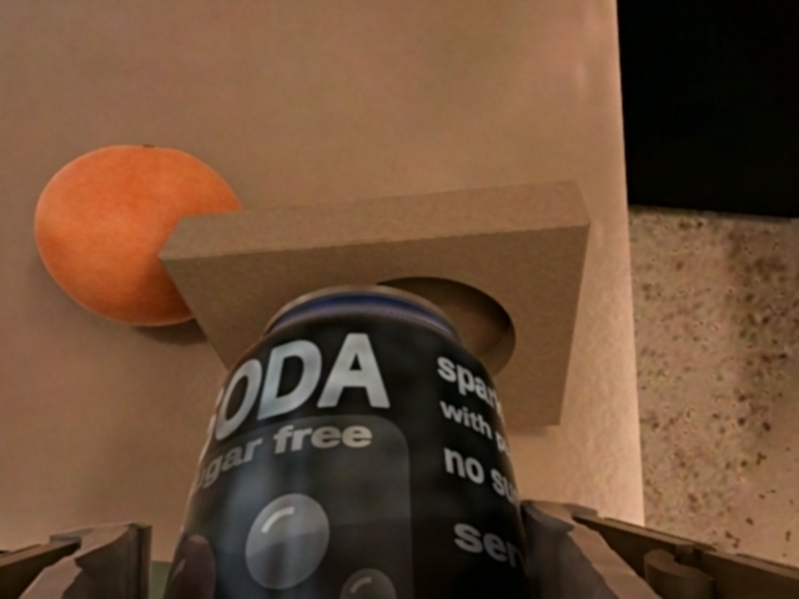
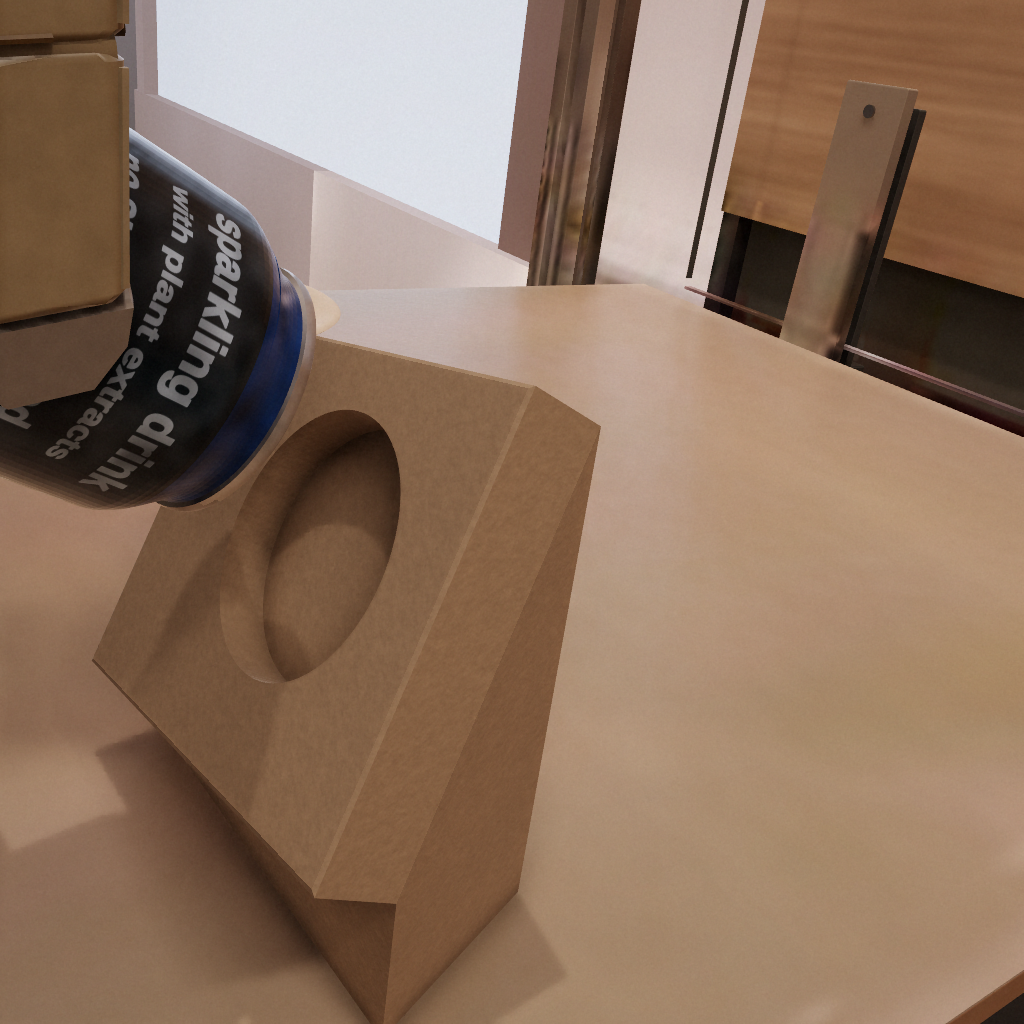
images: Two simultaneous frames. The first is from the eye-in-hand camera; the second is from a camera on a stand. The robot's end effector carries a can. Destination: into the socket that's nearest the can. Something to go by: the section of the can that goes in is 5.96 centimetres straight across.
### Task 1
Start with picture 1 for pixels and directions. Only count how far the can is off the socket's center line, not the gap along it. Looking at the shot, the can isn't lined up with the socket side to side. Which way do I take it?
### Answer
Right
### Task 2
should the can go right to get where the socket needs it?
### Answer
yes
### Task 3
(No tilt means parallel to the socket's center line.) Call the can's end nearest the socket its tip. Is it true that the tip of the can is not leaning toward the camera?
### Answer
Yes
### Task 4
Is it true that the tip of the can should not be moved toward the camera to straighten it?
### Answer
No
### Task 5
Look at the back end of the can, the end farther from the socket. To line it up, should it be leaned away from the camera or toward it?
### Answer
Away
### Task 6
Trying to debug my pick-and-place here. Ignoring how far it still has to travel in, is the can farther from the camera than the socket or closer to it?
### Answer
Closer
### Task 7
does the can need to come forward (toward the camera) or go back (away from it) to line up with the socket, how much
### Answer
back, 20 mm
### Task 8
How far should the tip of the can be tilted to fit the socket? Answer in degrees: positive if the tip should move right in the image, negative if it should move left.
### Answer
+3.5°
